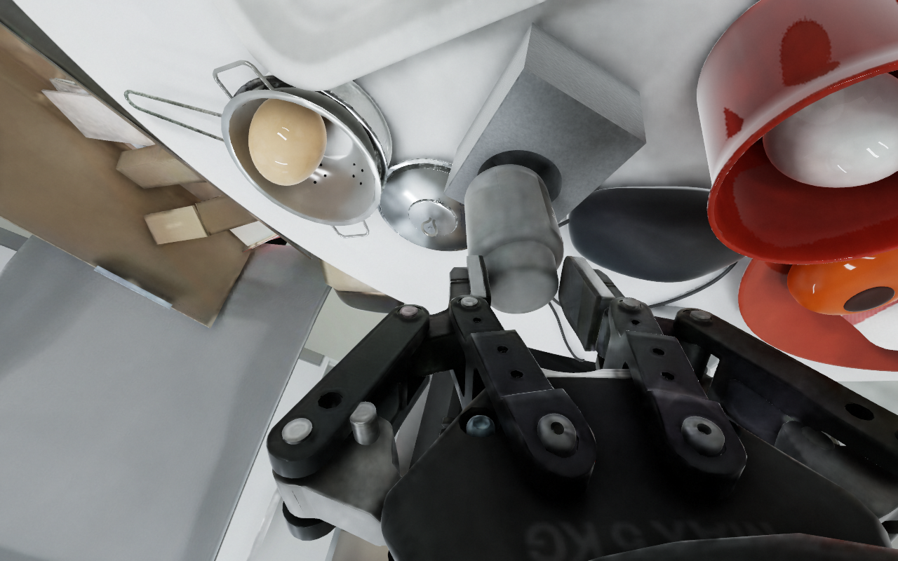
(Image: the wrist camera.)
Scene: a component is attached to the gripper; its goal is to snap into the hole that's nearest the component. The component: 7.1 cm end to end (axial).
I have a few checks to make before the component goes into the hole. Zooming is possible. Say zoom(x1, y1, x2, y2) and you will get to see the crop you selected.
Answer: zoom(380, 80, 650, 350)
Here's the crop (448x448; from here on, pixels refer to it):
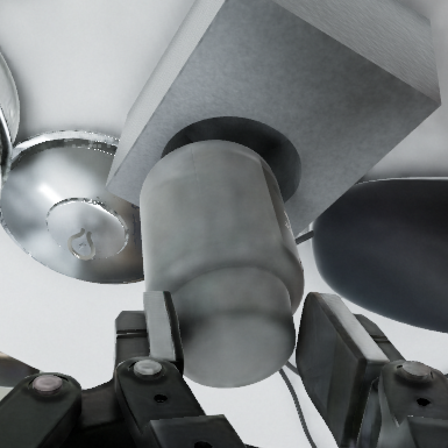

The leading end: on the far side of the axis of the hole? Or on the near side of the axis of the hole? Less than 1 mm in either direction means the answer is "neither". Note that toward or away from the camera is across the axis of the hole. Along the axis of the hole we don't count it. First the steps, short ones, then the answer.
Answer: Leading end at x=206, y=195, hole at x=228, y=172
Gap along the axis ≈ 5.8 mm
Pushed straight in, it lands at x=208, y=184
Its miss has a component of 13.7 px to the far side
Scale that way ≈ 2.38 px/mm
Offset = 13.7 / 2.38 = 5.8 mm
Answer: Far side

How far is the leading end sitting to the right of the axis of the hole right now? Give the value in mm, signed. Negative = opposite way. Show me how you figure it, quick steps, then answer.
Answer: Leading end at x=206, y=195, hole at x=228, y=172
Gap along the axis ≈ 5.8 mm
Pushed straight in, it lands at x=208, y=184
Its miss has a component of 17.9 px left
Scale that way ≈ 3.08 px/mm
Offset = 17.9 / 3.08 = 5.8 mm
Answer: -5.8

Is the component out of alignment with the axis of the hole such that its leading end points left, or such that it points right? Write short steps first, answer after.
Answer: Leading end at x=206, y=195
50 mm back along its center line: x=225, y=294
If it were straight, that would be at x=185, y=316
The difference has a component of 35.6 px right
At about 3.63 px/mm, that's 35.6 / 3.63 = 9.8 mm
Its rear end leans asin(9.8 / 50) = 11° that way, so its leading end points left
Answer: Left

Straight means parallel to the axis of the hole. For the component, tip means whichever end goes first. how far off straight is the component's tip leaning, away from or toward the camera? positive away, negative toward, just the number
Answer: +12°

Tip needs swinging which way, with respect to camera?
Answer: Toward the camera.
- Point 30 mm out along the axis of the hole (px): x=218, y=239
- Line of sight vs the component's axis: 32°
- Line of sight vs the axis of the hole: 40°
